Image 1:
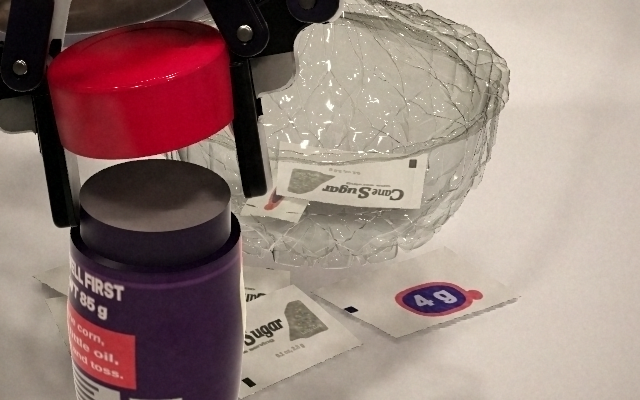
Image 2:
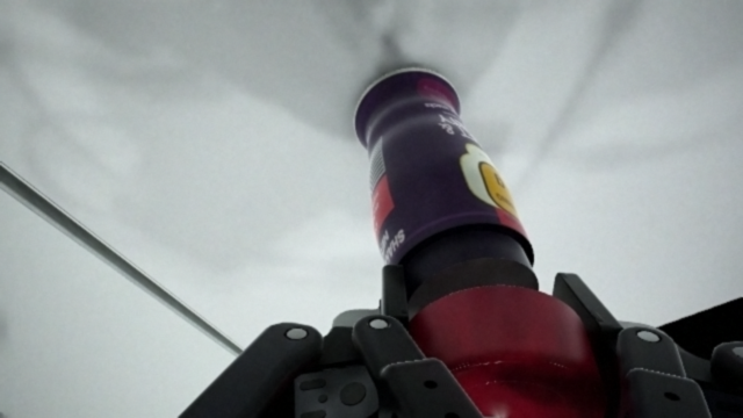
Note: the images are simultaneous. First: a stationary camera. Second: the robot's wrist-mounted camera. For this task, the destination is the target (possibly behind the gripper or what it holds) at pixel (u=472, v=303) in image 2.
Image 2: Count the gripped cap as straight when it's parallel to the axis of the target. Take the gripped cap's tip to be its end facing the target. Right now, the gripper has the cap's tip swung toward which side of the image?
Right
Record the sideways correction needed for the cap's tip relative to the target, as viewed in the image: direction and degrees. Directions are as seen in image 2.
Left, 8°
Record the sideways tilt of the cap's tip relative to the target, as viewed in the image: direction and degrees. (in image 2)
Right, 8°
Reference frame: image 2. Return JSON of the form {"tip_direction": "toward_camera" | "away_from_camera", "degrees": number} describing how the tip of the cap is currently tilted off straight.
{"tip_direction": "away_from_camera", "degrees": 8}
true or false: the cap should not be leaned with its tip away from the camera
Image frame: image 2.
true
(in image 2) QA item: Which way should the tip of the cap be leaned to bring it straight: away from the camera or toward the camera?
The tip should be leaned 8° toward the camera.
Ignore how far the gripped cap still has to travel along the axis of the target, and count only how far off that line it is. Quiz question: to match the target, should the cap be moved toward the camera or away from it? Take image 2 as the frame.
Away from it
